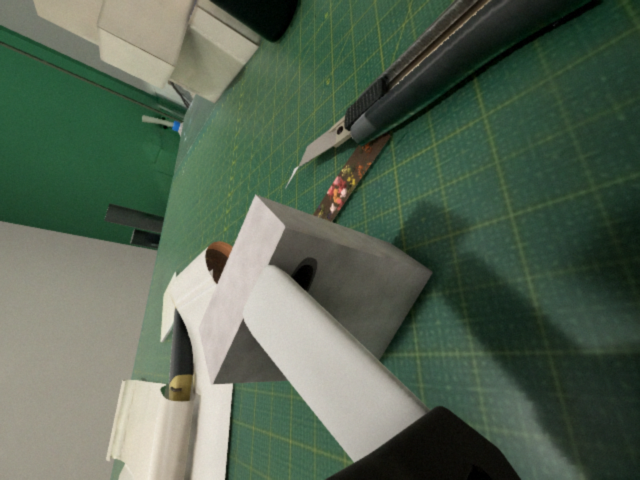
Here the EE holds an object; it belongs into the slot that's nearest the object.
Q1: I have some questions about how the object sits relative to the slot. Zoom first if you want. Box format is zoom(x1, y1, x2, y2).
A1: zoom(140, 180, 430, 470)
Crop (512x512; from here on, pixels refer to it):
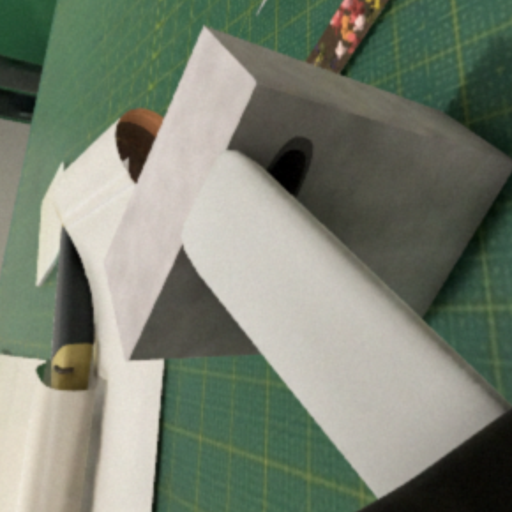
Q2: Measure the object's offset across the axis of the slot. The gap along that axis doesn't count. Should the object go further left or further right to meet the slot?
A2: right
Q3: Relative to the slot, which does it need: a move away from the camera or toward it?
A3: away
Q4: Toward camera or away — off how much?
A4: 13 mm toward the camera.
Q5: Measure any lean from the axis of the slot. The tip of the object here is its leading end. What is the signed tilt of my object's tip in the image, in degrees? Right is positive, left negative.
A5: -11°
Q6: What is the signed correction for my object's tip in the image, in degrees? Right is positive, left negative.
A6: 11°
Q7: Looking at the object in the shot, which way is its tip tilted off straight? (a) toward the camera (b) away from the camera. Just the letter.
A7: a
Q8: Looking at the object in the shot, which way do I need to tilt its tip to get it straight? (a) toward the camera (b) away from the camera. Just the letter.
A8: b
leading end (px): (201, 191)
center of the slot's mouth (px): (270, 207)
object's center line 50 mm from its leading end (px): (416, 426)
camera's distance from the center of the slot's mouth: 10.7 cm
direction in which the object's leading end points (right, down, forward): [-0.68, -0.55, 0.48]
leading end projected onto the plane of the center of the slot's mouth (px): (200, 188)
